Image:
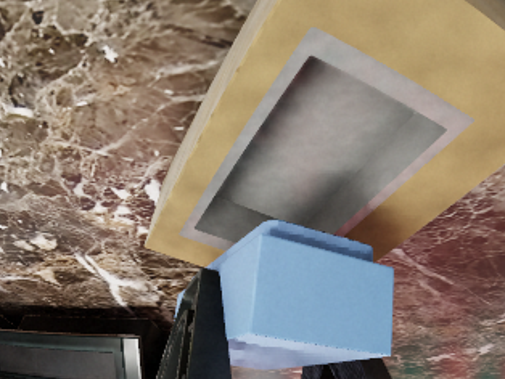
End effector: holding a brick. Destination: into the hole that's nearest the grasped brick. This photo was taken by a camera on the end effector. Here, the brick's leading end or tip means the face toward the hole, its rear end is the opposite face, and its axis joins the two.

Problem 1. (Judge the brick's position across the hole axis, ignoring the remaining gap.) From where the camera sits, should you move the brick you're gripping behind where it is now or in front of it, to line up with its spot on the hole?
In front
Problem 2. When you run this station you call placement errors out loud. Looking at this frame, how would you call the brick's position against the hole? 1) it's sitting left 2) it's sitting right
1
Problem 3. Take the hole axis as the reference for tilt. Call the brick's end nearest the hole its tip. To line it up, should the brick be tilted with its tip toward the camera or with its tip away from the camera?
Tilt it 14° with its tip away from the camera.
